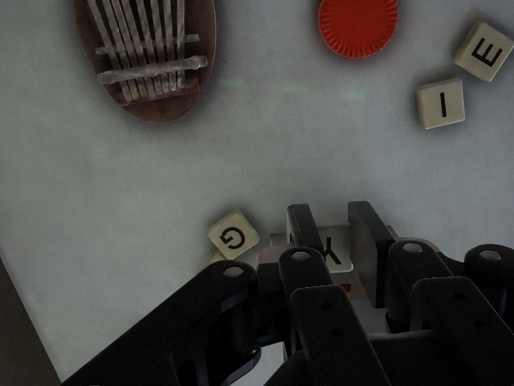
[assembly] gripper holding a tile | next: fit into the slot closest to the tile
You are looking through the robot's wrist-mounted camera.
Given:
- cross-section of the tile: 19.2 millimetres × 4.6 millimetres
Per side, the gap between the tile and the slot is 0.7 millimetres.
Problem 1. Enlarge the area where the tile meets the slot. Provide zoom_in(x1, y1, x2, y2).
zoom_in(240, 190, 380, 330)
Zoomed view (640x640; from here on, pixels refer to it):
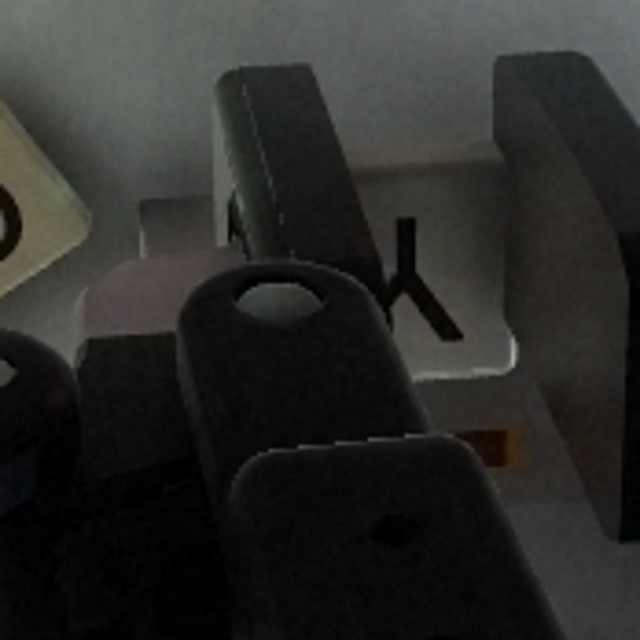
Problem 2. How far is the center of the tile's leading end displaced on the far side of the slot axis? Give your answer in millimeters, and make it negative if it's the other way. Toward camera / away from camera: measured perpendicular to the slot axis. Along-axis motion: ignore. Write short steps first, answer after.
Leading end at (395, 372), slot at (391, 455)
Gap along the axis ≈ 9.2 mm
Pushed straight in, it lands at (396, 472)
Its miss has a component of 16.8 px toward the camera
Scale that way ≈ 6.33 px/mm
Offset = 16.8 / 6.33 = 2.7 mm
=> -2.7
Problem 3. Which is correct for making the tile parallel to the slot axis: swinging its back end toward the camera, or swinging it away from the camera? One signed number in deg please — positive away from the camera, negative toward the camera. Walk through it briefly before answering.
If it were straight, the tile would be seen about 61° from end-on
It's seen about 60° from end-on
Its back end leans 61 - 60 = 1° toward the camera, so its leading end points away from the camera
=> 1
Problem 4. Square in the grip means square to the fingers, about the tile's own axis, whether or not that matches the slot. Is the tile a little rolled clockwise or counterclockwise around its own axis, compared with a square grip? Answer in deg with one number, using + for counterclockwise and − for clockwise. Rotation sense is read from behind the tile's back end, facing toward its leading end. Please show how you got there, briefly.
Across its leading end, its midline runs from (277, 380) to (512, 364)
Square in the fingers, that would run from (276, 380) to (512, 365)
So it's rolled about 1° counterclockwise
=> 1
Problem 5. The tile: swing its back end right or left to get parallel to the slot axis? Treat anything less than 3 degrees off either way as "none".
none
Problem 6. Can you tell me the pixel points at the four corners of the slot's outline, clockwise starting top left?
(264, 445), (506, 428), (522, 464), (273, 482)
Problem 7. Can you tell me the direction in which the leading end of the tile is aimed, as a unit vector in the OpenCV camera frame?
[0.04, 0.93, 0.36]
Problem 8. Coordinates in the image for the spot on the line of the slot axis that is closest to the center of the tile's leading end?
(390, 356)
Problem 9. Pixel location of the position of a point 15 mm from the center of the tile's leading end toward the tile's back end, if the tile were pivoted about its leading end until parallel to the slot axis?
(392, 202)
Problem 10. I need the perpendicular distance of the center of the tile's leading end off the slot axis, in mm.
2.7 mm
